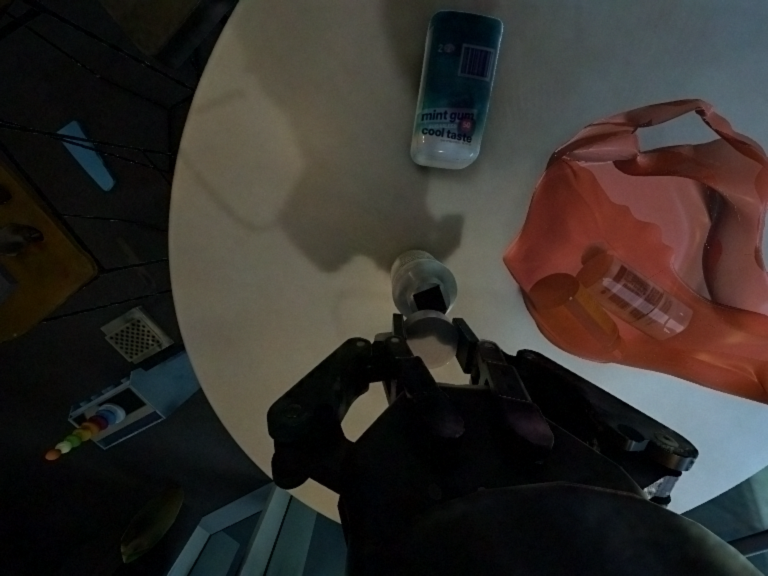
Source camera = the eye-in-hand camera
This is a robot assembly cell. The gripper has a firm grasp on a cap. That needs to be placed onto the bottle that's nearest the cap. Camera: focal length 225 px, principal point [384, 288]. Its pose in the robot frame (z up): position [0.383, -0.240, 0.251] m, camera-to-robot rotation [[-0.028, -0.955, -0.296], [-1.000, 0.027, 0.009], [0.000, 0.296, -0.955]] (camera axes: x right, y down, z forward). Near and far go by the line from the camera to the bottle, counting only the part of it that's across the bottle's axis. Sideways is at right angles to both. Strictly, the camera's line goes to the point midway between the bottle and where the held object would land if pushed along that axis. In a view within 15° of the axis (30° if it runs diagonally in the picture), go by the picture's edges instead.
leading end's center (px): [426, 335]
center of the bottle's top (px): [429, 302]
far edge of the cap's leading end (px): [436, 356]
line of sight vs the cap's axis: 29°
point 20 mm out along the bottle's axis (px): [435, 312]
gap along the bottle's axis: 15.0 mm
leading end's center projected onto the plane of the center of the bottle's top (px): [423, 325]
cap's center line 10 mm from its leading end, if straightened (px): [429, 342]

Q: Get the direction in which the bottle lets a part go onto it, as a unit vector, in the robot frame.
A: [0.00, 0.00, -1.00]

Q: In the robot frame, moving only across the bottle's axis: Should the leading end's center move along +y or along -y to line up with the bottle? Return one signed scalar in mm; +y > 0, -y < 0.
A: -4.6

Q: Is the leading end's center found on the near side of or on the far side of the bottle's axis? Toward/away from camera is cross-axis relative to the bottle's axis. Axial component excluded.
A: far side

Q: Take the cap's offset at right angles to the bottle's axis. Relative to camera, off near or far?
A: Far

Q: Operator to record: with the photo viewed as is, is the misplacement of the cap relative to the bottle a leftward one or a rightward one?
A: Leftward

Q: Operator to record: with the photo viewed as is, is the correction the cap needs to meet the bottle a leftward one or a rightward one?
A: Rightward
